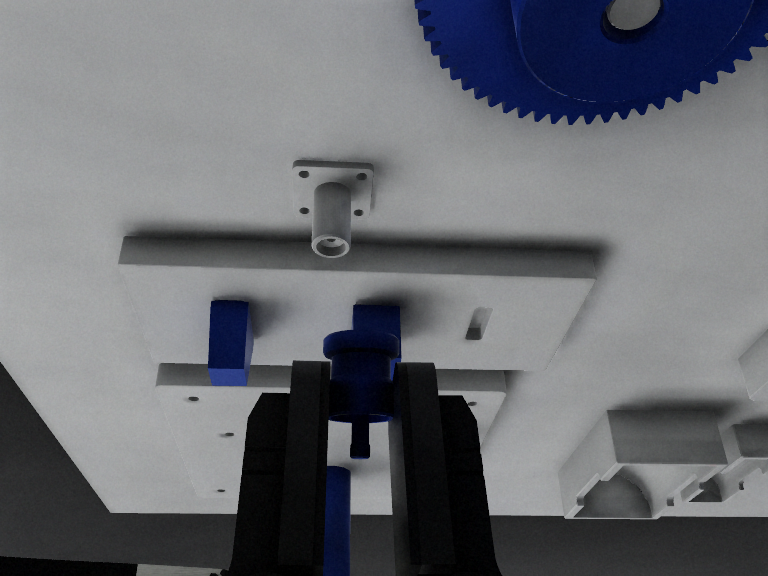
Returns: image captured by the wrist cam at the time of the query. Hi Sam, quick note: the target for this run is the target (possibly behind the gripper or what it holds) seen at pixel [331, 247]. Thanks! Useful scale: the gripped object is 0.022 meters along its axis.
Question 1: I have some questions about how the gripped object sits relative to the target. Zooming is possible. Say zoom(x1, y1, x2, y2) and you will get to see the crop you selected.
zoom(210, 120, 540, 450)
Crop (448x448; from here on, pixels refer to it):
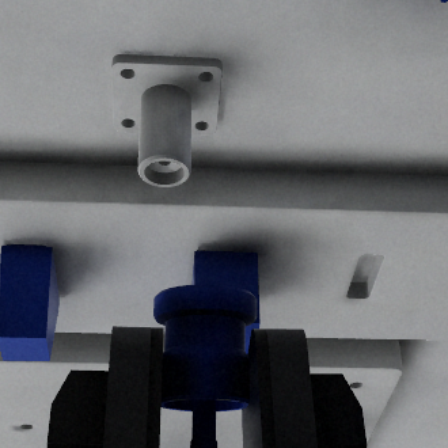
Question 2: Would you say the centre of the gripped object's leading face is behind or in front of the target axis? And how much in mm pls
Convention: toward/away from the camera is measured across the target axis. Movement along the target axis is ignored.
in front, 3.3 mm
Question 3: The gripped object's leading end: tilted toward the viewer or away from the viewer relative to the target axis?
toward
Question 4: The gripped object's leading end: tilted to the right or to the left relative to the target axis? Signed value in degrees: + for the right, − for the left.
0
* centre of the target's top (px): (164, 173)
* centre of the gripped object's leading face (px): (205, 296)
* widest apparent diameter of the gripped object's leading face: 103 px
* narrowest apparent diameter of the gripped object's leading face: 25 px
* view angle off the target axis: 54°
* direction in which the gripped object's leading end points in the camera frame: [0.00, -0.95, 0.31]
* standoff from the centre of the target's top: 24.0 mm
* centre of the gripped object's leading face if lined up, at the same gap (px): (161, 307)
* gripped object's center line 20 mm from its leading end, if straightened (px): (205, 430)
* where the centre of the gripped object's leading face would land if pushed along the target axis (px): (205, 160)
